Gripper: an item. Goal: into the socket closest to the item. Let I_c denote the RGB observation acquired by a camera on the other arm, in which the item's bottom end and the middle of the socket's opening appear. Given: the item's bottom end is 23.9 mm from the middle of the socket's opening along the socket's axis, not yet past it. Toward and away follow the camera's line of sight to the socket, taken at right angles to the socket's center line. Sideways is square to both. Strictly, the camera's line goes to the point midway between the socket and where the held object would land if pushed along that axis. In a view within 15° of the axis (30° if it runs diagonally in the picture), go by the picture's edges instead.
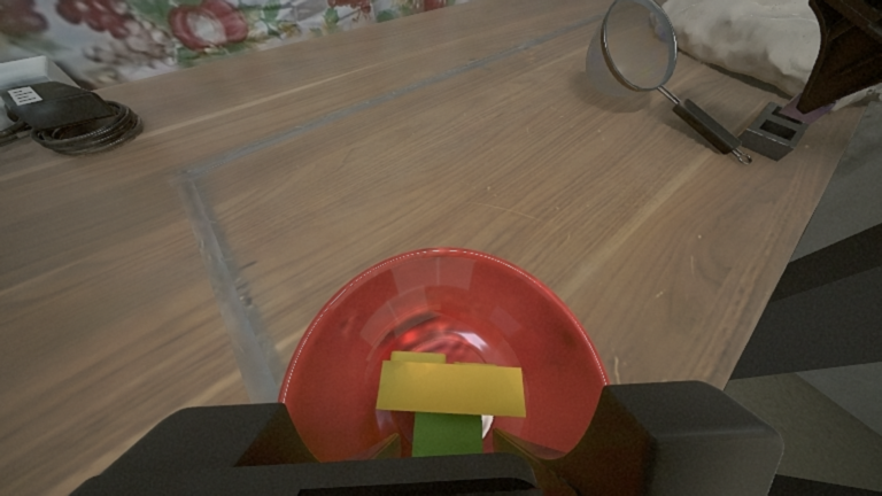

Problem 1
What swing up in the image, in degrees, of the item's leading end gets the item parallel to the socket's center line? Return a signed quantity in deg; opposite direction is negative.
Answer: -2

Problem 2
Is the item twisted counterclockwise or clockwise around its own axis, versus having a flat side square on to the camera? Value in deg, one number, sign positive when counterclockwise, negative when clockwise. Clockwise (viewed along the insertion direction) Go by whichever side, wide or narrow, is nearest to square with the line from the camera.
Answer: 5

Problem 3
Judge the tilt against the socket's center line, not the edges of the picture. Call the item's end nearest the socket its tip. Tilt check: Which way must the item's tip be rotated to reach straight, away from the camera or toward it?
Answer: The tip must be rotated 14° toward the camera.

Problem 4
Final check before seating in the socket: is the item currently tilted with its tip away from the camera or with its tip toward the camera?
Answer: It is tilted with its tip 14° away from the camera.

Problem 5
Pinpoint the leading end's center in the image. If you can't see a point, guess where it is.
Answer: (800, 111)

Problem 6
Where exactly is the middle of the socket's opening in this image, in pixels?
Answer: (777, 129)

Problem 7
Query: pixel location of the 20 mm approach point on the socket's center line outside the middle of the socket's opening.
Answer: (796, 114)

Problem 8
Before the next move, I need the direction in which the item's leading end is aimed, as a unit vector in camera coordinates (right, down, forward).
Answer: [0.14, 0.40, 0.91]

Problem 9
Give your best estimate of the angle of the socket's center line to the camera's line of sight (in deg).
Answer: 71°

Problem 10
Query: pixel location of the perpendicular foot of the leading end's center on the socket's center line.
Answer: (800, 111)

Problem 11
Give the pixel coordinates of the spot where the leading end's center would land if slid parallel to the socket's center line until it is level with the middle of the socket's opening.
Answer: (778, 129)
